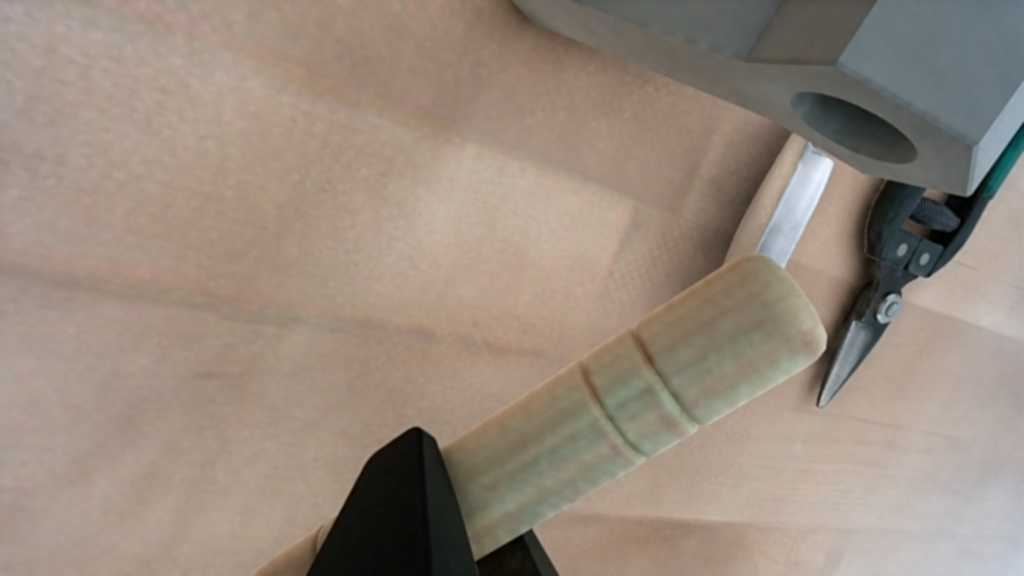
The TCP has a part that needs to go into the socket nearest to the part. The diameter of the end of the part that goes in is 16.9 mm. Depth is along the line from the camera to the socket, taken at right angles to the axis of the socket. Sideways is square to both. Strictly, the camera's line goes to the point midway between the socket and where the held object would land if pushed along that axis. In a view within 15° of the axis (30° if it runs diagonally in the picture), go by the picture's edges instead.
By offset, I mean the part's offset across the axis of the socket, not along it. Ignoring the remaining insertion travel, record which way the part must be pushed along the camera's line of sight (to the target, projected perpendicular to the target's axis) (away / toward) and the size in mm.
Away, 5 mm
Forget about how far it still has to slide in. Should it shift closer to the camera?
No
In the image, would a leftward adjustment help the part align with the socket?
Yes
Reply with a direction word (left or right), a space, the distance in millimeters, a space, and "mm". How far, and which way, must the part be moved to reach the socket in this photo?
left 6 mm
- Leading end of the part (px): (799,293)
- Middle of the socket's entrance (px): (851,128)
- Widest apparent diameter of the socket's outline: 140 px
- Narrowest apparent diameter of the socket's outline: 44 px
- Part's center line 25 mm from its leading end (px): (640,391)
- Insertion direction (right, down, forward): [0.52, -0.84, -0.13]
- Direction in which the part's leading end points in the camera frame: [0.80, -0.56, -0.23]
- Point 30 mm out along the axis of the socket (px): (728,310)
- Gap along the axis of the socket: 23 mm
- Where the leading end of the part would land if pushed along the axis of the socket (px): (905,140)
